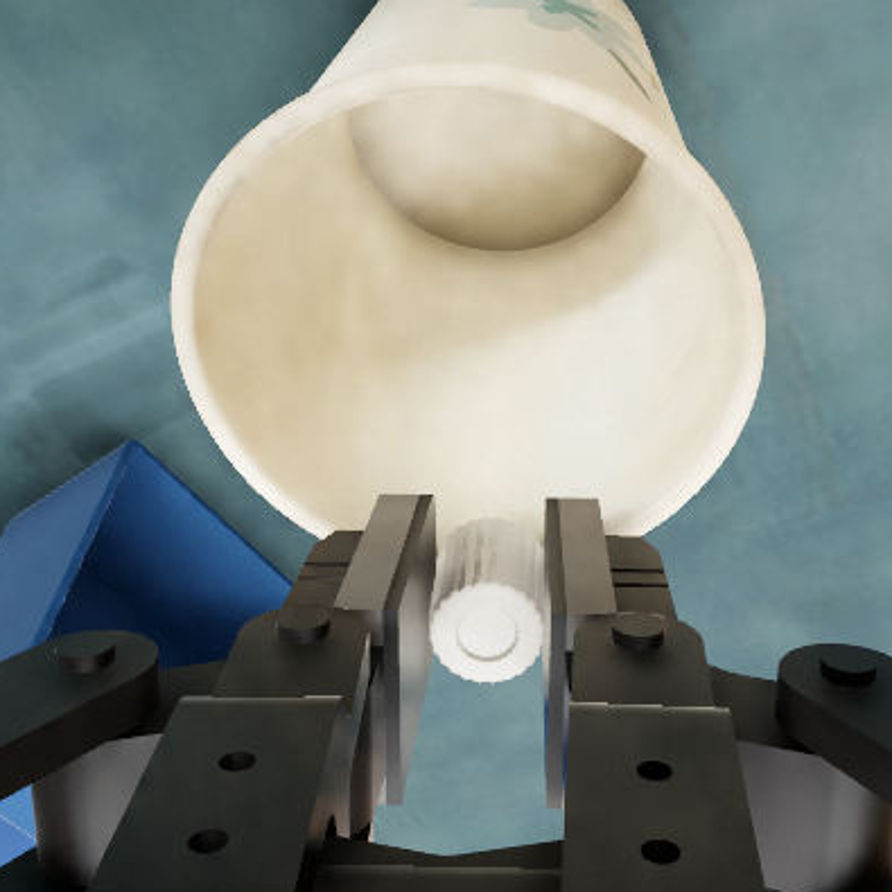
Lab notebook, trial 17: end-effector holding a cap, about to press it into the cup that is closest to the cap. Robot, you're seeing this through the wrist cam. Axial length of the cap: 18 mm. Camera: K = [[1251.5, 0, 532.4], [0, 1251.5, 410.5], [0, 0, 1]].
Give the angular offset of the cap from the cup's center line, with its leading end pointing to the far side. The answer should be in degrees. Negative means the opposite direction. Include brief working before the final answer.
Leading end at (491, 566)
10 mm back along its center line: (489, 603)
If it were straight, that would be at (488, 618)
The difference has a component of 14.2 px to the near side
At about 5.85 px/mm, that's 14.2 / 5.85 = 2.4 mm
Its tail end leans asin(2.4 / 10) = 14° that way, so its leading end points to the far side
Answer: 14
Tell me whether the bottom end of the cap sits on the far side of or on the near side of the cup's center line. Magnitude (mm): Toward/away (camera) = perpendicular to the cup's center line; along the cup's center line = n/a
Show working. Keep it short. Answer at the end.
Leading end at (491, 566), cup at (467, 355)
Gap along the axis ≈ 5.0 mm
Pushed straight in, it lands at (492, 542)
Its miss has a component of 184.9 px to the far side
Scale that way ≈ 6.21 px/mm
Offset = 184.9 / 6.21 = 29.8 mm
Answer: 29.8 mm to the far side
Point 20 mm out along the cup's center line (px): (458, 449)
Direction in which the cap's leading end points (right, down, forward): [0.00, -0.34, 0.94]
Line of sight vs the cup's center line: 31 degrees
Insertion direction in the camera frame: [0.01, -0.56, 0.83]
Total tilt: 14 degrees
